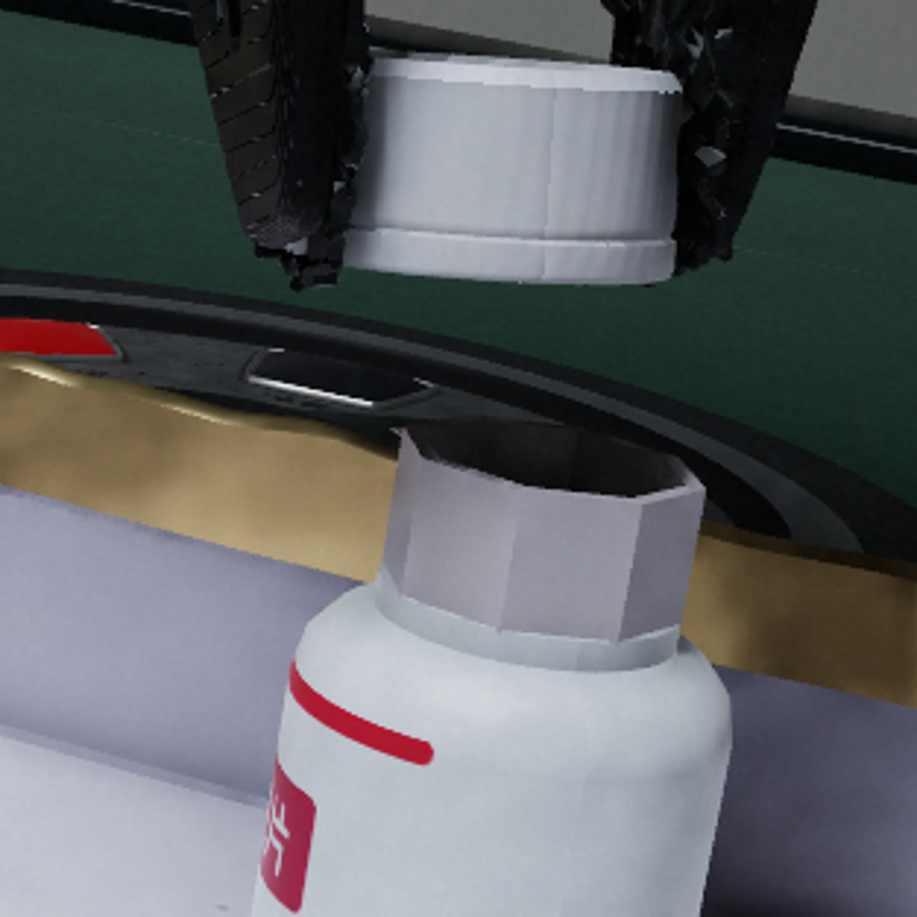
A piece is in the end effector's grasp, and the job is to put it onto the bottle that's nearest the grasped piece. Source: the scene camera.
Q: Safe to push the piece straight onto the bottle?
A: No. Tilt the piece's tail end 5 deg right and 6 deg closer to the camera, pivoting on its bottom. Shift the piece 8.3 mm right and 4.5 mm farther from the camera. Then push it straight on.
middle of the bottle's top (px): (553, 457)
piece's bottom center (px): (477, 263)
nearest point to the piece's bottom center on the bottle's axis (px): (586, 270)
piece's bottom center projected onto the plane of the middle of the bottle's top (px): (446, 453)
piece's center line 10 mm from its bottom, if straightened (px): (499, 134)
